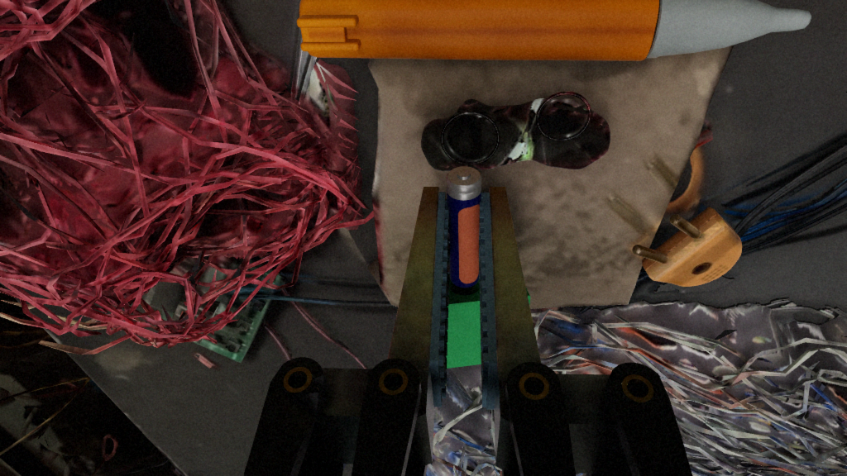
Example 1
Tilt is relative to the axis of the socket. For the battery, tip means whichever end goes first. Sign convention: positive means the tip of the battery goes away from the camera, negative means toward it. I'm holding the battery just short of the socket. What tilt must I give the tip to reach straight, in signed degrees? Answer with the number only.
-9
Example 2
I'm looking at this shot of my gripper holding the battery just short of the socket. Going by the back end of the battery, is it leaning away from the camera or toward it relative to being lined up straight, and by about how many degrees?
Toward the camera, 9°
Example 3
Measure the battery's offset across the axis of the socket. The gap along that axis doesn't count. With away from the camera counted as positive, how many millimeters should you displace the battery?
2.0 mm
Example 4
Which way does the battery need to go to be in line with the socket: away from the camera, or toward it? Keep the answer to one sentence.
It needs to go away from the camera.
